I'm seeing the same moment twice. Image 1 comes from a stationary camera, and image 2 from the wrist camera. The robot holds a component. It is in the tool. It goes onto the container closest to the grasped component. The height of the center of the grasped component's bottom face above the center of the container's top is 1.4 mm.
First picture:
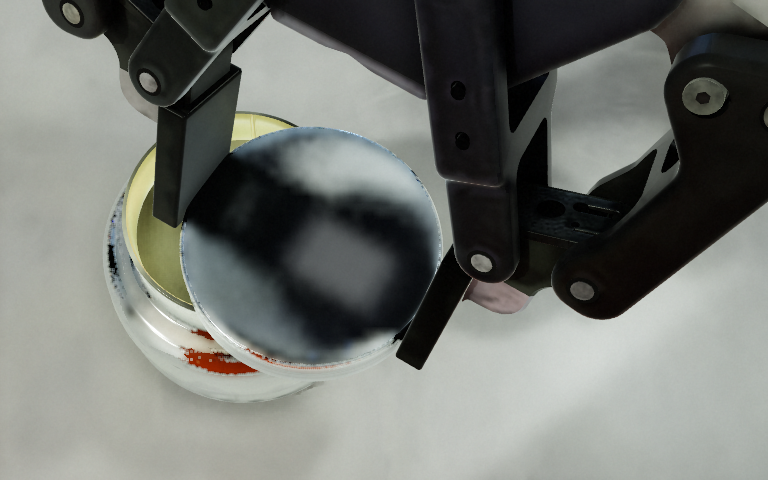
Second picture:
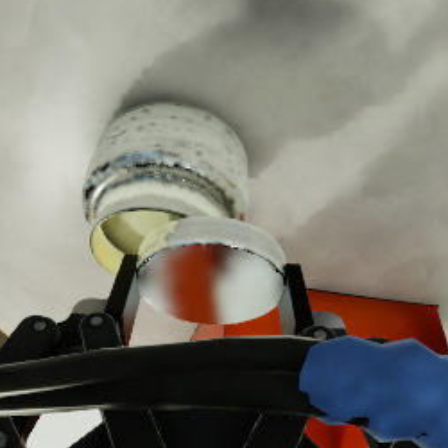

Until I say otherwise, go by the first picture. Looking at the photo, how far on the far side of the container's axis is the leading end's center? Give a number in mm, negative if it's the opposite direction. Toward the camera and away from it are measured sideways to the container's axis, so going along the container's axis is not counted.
-15.8
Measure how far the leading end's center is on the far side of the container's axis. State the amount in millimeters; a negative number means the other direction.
-15.8
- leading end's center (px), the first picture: [312, 258]
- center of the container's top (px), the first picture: [238, 208]
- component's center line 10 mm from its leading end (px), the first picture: [313, 243]
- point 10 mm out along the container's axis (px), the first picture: [235, 191]
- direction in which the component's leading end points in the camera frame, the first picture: [-0.10, 0.38, 0.92]
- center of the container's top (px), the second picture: [156, 255]
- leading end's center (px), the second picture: [211, 265]
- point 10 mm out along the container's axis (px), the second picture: [153, 274]
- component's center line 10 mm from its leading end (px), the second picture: [210, 284]
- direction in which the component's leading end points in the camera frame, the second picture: [0.03, -0.69, 0.72]
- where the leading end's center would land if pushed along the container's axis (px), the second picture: [211, 262]
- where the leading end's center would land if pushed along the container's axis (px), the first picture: [312, 260]
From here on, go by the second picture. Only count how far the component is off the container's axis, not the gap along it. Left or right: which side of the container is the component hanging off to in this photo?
right
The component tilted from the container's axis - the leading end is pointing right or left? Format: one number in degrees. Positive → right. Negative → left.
1
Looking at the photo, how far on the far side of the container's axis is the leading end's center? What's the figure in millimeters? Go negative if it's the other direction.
0.5
